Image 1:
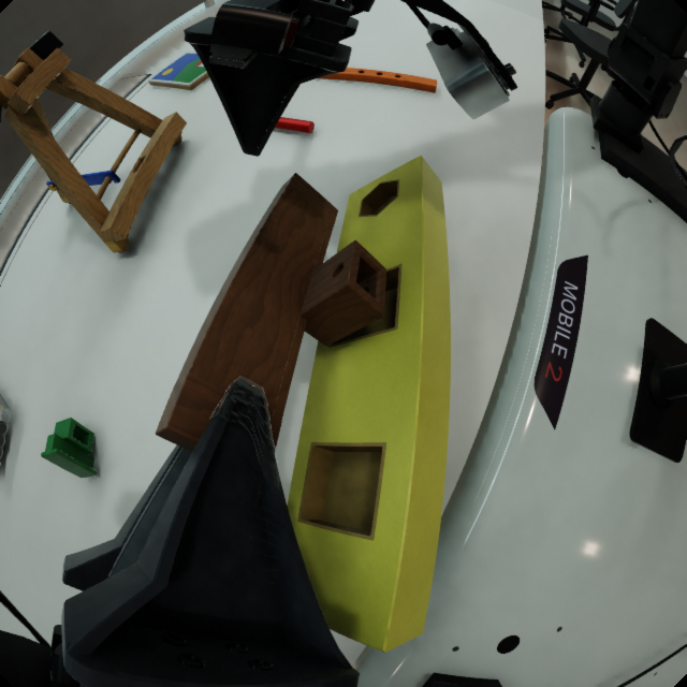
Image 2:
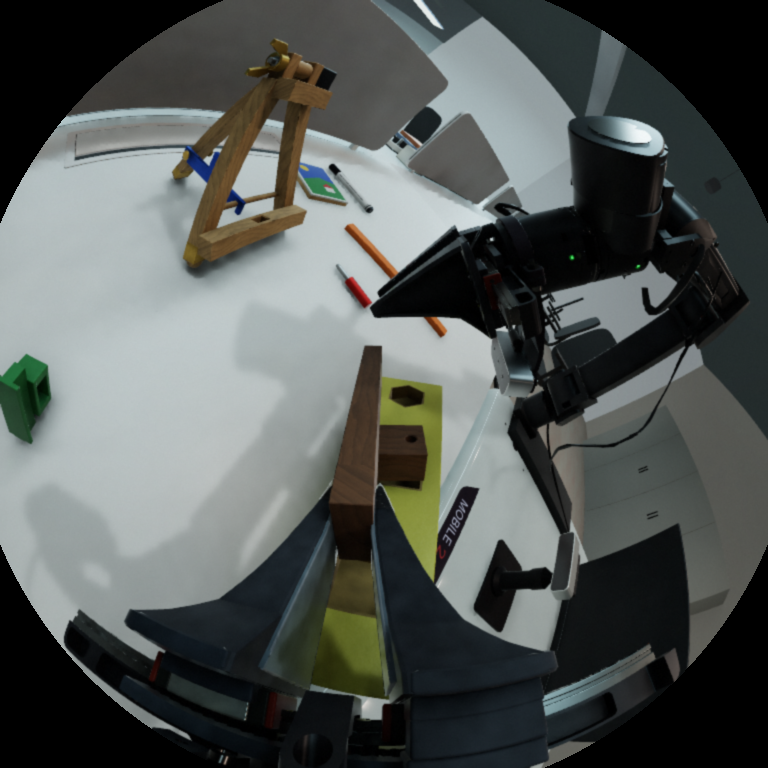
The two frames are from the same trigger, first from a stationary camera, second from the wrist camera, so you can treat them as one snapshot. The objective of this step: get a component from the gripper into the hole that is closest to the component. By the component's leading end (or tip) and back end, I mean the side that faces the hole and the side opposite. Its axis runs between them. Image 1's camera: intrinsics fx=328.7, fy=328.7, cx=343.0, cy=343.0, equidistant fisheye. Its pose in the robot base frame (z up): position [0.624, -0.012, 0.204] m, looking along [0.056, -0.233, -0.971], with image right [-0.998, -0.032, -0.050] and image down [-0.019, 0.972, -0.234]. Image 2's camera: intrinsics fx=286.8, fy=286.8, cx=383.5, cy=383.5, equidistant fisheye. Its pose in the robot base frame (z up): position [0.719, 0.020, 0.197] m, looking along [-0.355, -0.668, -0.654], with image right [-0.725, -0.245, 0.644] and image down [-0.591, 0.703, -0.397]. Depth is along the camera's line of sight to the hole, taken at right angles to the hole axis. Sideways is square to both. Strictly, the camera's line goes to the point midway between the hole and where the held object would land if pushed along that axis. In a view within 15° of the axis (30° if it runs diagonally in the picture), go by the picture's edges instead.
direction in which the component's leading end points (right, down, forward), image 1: [0.70, 0.51, 0.51]
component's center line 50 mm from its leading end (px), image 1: (264, 233)
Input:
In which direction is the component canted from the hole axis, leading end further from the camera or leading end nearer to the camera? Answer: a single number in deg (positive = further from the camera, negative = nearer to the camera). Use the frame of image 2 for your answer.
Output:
-8
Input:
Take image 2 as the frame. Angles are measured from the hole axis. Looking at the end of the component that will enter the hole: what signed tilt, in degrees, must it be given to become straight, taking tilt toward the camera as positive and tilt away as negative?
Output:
-8°
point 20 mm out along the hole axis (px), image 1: (334, 282)
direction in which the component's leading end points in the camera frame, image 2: [-0.01, 0.90, 0.43]
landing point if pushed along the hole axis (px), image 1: (365, 314)
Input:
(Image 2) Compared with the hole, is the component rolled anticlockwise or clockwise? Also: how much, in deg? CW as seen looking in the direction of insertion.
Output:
anticlockwise, 9 degrees
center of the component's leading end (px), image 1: (356, 307)
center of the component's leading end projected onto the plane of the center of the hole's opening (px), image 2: (394, 470)
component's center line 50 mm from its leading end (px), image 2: (398, 390)
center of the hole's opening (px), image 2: (393, 465)
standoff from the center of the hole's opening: 0.0058 m
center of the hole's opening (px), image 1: (364, 306)
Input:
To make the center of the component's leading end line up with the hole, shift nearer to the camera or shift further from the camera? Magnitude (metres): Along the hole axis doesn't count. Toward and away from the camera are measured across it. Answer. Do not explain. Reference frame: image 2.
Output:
further, 0.0046 m
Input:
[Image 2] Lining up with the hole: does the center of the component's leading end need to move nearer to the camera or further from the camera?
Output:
further
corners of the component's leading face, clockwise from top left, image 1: (335, 301), (387, 269), (384, 316), (326, 347)
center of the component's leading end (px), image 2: (395, 464)
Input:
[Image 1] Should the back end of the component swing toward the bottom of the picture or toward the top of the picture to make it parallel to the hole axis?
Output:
down
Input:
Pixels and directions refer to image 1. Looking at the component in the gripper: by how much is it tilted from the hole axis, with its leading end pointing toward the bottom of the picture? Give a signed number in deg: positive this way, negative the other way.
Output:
2
